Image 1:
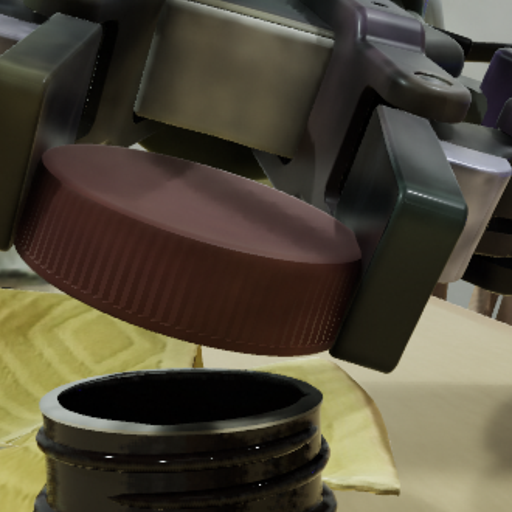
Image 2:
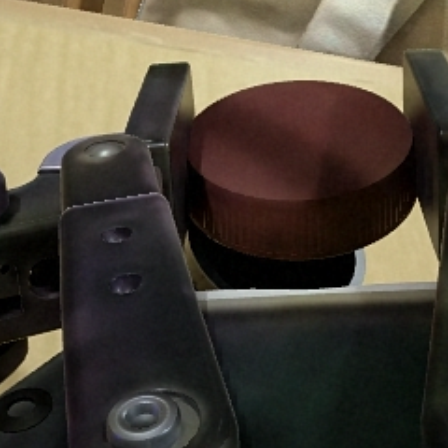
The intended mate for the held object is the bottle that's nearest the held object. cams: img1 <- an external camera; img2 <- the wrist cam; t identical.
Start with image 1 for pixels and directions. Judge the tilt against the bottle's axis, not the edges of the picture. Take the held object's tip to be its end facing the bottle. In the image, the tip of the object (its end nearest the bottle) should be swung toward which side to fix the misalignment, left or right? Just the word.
right
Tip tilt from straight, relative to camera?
11.9° away from the camera.
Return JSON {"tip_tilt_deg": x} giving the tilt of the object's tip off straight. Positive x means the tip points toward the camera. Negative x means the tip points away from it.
{"tip_tilt_deg": -11.9}
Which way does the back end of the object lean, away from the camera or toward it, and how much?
Toward the camera, 11.9 degrees.
